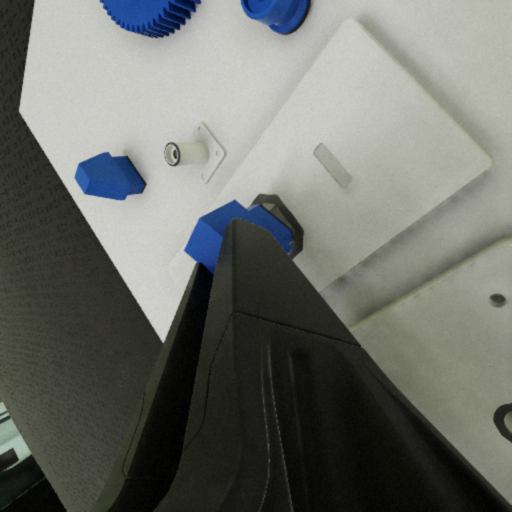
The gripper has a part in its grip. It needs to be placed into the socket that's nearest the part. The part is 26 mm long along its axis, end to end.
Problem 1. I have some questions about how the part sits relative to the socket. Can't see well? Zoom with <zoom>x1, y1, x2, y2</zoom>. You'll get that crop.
<zoom>240, 150, 350, 260</zoom>
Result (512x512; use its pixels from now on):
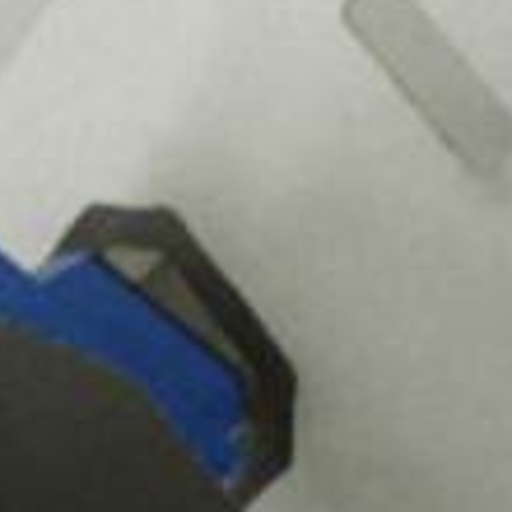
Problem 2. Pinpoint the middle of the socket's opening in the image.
(166, 357)
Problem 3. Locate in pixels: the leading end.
(140, 354)
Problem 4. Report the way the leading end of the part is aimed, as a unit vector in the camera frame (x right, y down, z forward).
[0.48, -0.40, 0.78]
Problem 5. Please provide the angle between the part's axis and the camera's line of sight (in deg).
34 degrees
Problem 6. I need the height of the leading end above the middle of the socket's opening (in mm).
7.5 mm
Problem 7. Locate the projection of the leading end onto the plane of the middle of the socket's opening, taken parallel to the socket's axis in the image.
(201, 334)
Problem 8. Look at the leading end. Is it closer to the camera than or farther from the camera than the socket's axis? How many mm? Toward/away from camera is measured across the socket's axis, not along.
closer, 3.4 mm
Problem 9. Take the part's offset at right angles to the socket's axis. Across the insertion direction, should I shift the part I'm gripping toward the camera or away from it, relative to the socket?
I should shift it away from the camera.
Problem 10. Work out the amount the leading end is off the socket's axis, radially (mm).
3.5 mm
